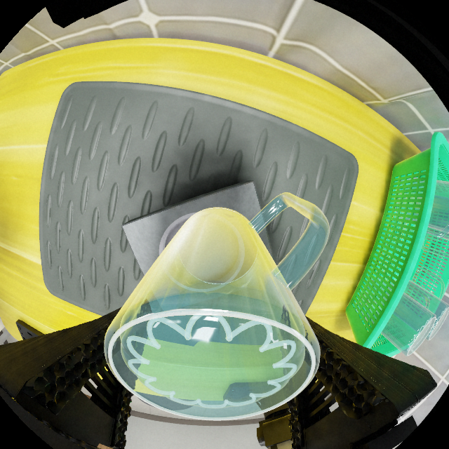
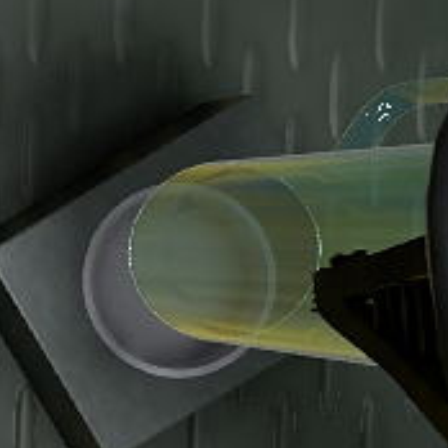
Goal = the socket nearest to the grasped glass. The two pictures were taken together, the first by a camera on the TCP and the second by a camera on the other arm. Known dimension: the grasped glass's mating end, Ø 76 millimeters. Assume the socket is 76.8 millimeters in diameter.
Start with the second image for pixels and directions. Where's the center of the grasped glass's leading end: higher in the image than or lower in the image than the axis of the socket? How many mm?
higher, 12.6 mm
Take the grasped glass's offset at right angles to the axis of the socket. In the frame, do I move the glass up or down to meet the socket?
down
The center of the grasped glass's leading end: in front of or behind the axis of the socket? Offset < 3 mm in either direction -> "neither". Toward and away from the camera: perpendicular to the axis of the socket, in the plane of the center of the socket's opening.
behind
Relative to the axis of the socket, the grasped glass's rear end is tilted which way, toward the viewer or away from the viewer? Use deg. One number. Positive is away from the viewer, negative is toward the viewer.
-6
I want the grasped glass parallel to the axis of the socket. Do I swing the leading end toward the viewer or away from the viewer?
toward
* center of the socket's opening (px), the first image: [201, 255]
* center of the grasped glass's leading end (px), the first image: [217, 248]
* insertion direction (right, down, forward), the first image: [-0.11, -0.22, 0.97]
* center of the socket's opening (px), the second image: [179, 280]
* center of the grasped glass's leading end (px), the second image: [223, 251]
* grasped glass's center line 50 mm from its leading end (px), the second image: [330, 255]
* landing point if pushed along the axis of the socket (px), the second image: [208, 251]
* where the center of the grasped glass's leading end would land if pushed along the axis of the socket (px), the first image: [217, 245]
